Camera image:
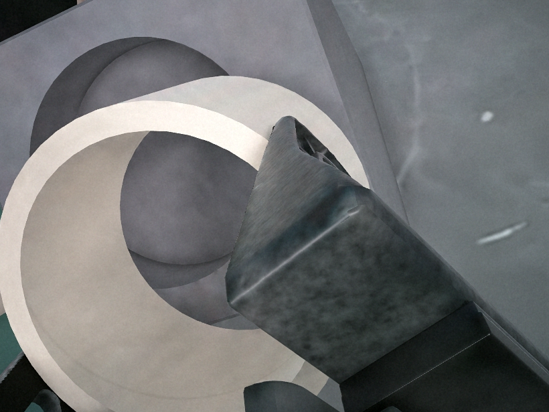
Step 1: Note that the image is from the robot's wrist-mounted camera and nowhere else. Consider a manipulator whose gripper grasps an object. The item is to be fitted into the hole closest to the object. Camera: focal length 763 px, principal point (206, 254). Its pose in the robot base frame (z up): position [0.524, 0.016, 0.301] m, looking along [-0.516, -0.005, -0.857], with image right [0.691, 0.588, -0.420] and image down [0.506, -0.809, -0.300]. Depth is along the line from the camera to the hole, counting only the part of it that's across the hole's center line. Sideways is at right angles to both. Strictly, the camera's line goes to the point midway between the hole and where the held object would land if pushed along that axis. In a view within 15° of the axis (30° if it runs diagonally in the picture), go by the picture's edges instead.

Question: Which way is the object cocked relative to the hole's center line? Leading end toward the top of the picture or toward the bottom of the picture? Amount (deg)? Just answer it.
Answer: up, 3°
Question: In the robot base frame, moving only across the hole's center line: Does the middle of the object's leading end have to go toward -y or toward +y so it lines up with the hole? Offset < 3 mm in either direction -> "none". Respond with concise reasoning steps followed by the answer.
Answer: Move toward the bottom of the picture ≈ -26.4 mm, along [0.72, -0.43, -0.53]
Move further from the camera ≈ 27.3 mm, along [-0.55, -0.83, -0.07]
y: -26.4 × -0.43 + 27.3 × -0.83 = -11.3 mm
Answer: -y
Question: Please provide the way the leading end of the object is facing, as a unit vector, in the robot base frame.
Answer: [-0.43, 0.40, -0.81]
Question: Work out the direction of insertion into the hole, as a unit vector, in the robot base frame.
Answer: [-0.42, 0.34, -0.84]
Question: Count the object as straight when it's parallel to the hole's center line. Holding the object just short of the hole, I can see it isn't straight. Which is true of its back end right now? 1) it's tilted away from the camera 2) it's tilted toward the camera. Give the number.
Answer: 1
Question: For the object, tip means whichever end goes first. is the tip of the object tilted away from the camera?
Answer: no
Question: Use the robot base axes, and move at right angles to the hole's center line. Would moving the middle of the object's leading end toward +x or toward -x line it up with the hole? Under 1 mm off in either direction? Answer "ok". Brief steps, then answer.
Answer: Move toward the bottom of the picture ≈ -26.4 mm, along [0.72, -0.43, -0.53]
Move further from the camera ≈ 27.3 mm, along [-0.55, -0.83, -0.07]
x: -26.4 × 0.72 + 27.3 × -0.55 = -34.0 mm
Answer: -x
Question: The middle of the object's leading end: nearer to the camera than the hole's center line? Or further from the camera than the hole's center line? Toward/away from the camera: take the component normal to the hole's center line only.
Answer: nearer
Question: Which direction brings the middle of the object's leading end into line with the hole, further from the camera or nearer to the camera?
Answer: further
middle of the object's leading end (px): (230, 219)
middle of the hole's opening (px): (143, 167)
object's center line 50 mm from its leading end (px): (174, 276)
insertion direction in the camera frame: [0.27, -0.23, 0.93]
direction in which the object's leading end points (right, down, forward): [0.28, -0.30, 0.91]
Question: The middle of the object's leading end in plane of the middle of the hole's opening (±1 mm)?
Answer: no
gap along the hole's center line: 28.9 mm
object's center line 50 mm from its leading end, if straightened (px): (177, 262)
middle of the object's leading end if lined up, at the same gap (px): (109, 180)
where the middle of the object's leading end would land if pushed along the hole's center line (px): (252, 202)
